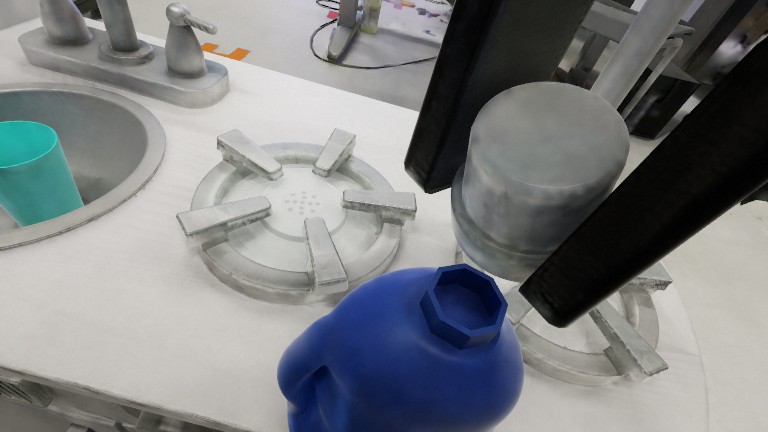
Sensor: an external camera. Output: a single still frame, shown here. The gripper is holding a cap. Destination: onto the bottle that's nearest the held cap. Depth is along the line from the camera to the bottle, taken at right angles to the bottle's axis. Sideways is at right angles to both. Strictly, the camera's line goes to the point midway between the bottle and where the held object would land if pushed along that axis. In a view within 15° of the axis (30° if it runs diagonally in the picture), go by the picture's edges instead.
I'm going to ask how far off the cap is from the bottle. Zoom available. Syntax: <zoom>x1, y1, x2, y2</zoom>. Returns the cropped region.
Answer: <zoom>340, 10, 750, 420</zoom>
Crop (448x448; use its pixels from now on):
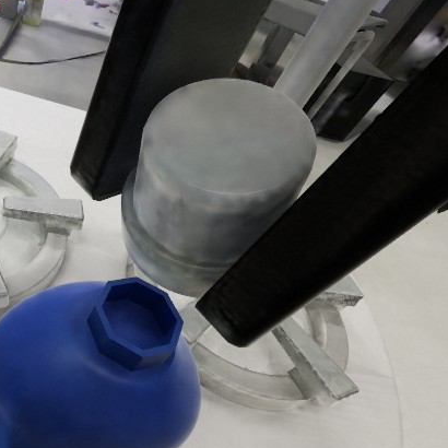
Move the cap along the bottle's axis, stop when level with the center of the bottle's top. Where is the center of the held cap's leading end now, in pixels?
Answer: (138, 312)
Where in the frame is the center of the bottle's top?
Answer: (140, 313)
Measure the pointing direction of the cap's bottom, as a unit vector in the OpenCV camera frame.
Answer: [0.18, 0.47, 0.86]
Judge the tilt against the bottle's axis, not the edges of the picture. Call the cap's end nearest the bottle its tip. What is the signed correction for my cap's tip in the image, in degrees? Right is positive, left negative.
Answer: -8°
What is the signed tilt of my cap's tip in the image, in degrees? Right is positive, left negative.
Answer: 8°
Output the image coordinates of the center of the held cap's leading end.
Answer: (196, 227)
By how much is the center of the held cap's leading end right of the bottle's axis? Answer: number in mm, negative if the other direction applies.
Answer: -0.4
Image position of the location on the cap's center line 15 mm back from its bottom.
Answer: (212, 175)
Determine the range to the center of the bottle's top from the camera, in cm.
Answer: 8.9 cm
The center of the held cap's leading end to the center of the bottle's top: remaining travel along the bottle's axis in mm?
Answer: 26.6 mm
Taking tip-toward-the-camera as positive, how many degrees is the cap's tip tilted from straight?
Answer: -26 degrees
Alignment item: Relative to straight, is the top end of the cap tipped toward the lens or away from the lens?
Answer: The top end is tipped 26° toward the lens.
